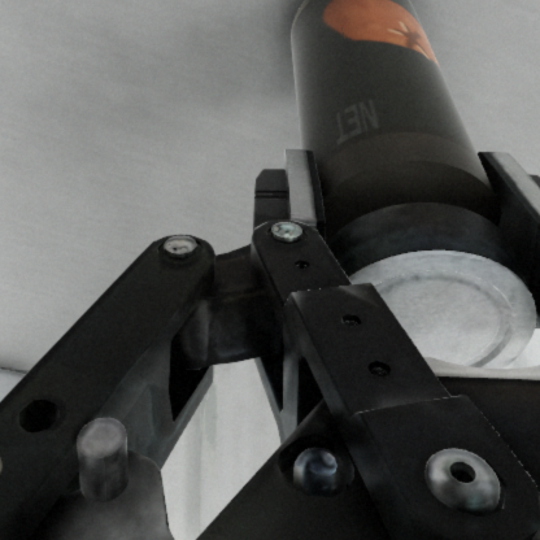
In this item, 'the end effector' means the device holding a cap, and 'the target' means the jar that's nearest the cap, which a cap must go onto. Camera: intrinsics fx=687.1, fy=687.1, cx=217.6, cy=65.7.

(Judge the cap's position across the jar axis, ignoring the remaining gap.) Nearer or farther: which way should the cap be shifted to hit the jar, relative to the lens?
Nearer
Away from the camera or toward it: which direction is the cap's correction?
Toward the camera.
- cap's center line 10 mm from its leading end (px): (422, 317)
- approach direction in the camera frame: [0.04, -0.53, 0.85]
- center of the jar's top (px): (404, 234)
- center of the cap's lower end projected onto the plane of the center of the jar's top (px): (404, 245)
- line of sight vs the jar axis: 46.9°
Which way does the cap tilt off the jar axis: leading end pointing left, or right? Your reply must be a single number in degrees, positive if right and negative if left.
-0.4
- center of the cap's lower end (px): (412, 276)
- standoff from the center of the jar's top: 8 mm
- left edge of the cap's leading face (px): (315, 294)
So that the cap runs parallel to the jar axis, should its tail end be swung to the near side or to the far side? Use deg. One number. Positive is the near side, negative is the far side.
-0.5
